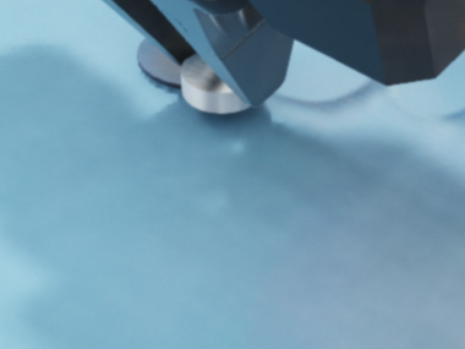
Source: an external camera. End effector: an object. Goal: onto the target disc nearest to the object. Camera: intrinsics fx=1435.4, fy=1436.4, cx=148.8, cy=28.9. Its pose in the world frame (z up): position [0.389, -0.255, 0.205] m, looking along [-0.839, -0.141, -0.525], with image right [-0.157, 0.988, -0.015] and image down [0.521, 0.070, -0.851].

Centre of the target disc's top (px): [196, 52]
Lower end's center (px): [223, 88]
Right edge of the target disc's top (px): [255, 53]
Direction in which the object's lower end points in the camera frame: [0.06, 0.84, 0.55]
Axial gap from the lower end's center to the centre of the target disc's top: 2.1 mm
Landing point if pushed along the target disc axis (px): [223, 96]
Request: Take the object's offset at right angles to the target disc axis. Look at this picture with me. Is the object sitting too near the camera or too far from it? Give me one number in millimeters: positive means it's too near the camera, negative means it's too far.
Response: +19.3 mm
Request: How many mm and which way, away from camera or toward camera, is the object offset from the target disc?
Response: 19.3 mm toward the camera.
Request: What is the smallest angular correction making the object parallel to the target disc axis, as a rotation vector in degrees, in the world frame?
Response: [-2, -2, 0]
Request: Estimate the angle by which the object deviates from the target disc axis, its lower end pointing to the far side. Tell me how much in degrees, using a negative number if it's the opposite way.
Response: 2
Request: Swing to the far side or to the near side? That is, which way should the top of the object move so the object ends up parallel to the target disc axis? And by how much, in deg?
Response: Far side, 2°
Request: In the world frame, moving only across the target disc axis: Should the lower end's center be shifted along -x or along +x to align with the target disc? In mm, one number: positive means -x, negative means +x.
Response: 18.4
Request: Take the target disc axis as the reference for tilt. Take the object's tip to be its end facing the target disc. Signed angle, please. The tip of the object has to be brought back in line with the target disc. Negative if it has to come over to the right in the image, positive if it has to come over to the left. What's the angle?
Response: 2°
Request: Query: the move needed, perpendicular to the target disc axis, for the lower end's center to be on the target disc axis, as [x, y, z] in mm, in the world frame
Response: [-18.4, -9.0, 0.0]
